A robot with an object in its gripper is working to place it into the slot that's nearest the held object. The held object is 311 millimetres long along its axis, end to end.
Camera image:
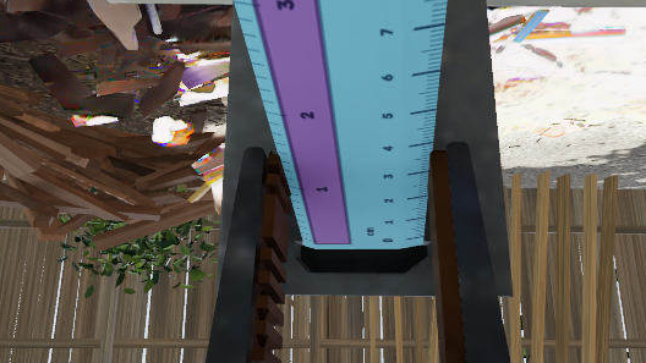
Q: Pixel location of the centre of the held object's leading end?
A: (363, 245)
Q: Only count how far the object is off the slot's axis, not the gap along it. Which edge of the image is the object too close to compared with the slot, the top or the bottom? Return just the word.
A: top
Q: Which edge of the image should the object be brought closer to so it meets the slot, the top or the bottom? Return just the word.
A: bottom
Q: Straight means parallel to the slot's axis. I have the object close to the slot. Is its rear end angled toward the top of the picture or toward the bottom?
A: Top
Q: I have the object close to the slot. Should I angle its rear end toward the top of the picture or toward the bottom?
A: Bottom
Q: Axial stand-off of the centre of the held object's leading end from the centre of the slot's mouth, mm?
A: Hard to tell from nearly end-on: about 0 to 11 mm. A look from the side would settle it.
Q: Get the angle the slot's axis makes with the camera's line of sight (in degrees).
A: 2.6°
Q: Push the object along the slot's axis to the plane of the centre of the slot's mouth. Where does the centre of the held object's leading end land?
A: (363, 247)
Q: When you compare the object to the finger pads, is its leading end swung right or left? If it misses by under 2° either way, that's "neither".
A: neither
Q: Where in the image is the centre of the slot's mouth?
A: (363, 257)
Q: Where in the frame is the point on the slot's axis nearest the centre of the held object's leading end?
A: (362, 256)
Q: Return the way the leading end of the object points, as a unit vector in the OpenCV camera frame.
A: [0.10, 0.61, 0.78]
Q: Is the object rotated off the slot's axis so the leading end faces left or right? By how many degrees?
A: Right, 1.3°
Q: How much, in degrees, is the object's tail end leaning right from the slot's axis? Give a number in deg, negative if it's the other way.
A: -1.3
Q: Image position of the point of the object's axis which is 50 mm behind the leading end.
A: (351, 129)
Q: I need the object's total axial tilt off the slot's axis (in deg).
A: 20.1°
